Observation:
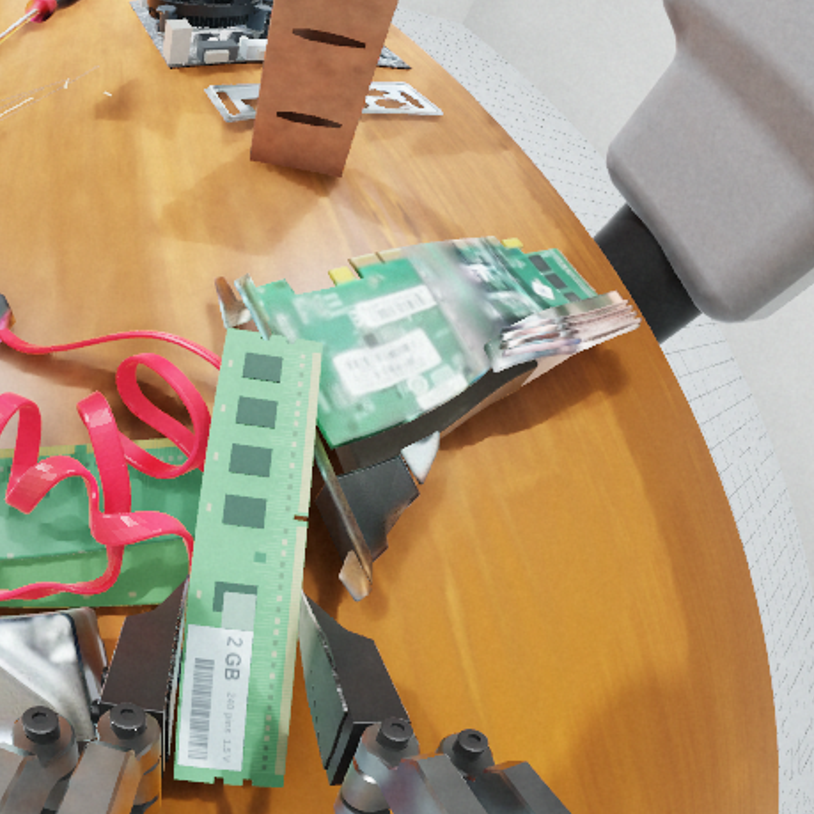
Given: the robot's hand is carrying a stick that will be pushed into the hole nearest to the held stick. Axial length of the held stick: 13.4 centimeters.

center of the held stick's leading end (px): (275, 335)
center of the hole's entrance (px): (309, 119)
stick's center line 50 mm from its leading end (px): (253, 494)
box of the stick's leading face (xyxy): [227, 326, 322, 344]
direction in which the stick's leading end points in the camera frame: [0.10, -0.93, 0.34]
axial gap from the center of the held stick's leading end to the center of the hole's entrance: 135.6 mm
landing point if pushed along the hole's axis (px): (310, 120)
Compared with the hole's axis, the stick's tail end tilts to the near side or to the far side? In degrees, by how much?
far side, 5.0 degrees
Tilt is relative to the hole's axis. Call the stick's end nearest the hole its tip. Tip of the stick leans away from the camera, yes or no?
No
